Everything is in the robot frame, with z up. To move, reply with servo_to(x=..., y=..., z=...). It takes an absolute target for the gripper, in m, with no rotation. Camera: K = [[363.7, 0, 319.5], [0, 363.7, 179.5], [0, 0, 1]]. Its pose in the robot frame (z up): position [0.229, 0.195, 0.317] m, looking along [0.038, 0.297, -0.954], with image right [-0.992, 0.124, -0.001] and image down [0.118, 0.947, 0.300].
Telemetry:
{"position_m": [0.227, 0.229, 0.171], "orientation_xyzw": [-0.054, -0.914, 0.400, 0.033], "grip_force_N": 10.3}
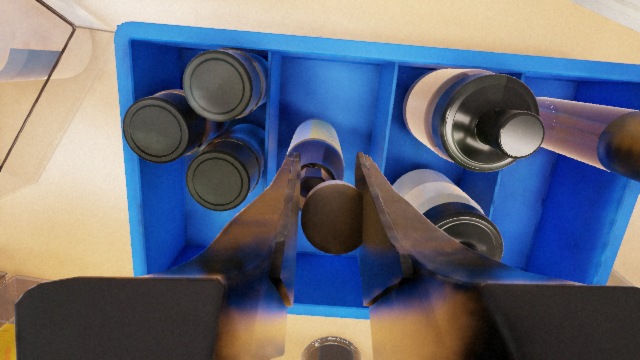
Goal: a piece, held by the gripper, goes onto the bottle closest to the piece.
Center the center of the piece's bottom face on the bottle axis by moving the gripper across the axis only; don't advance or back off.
servo_to(x=0.237, y=0.229, z=0.171)
